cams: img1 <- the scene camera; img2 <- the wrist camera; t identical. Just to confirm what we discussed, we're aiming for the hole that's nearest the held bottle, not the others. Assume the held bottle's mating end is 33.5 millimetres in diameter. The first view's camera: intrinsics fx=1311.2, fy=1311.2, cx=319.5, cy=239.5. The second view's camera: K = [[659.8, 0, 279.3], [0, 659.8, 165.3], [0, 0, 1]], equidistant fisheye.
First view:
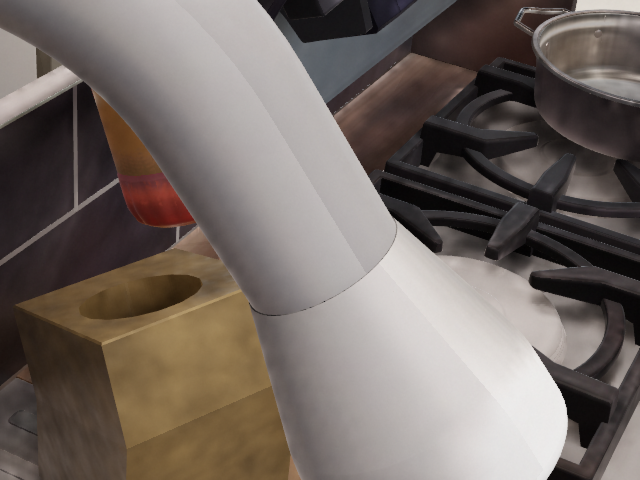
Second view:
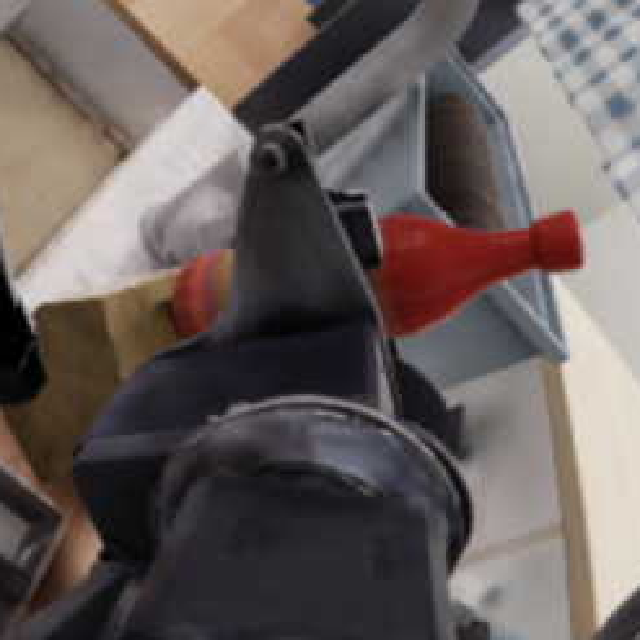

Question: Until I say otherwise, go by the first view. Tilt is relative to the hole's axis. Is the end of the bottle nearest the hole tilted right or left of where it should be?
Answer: right
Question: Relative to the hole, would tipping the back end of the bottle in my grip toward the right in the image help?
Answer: Yes
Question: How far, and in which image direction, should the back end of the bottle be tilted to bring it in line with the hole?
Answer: 4.3° to the right
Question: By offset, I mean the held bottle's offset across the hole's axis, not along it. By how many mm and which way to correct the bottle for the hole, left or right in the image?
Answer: 19.2 mm left
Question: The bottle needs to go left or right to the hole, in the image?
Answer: Left
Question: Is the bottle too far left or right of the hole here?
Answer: right
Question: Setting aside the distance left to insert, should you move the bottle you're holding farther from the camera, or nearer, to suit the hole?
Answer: Farther
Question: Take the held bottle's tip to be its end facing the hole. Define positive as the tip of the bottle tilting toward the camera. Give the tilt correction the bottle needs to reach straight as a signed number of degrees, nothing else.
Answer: 2.8
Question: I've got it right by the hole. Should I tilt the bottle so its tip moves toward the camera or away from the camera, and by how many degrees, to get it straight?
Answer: Tip toward the camera, 2.8°
